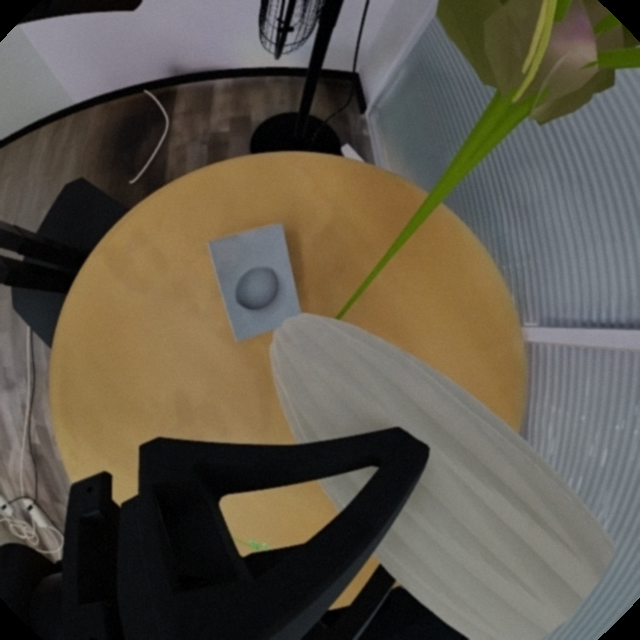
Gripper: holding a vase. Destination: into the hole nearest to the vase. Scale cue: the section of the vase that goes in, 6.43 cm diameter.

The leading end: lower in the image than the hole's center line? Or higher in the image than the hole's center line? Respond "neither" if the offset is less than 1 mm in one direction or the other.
lower
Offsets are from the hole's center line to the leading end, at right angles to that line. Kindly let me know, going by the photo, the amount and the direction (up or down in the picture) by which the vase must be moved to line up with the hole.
Up, 7.1 mm
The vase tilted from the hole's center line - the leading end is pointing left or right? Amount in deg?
right, 0.1°
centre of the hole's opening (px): [261, 292]
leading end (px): [301, 344]
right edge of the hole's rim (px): [286, 290]
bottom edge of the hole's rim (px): [262, 317]
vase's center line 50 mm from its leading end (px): [328, 373]
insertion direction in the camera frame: [-0.39, -0.30, 0.87]
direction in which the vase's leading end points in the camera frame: [-0.39, -0.29, 0.87]
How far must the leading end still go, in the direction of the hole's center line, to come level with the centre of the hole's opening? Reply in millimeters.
Unclear from this far: probably 141 to 178 mm. A closer look would help.
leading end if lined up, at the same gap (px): [303, 335]
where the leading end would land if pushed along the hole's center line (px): [260, 298]
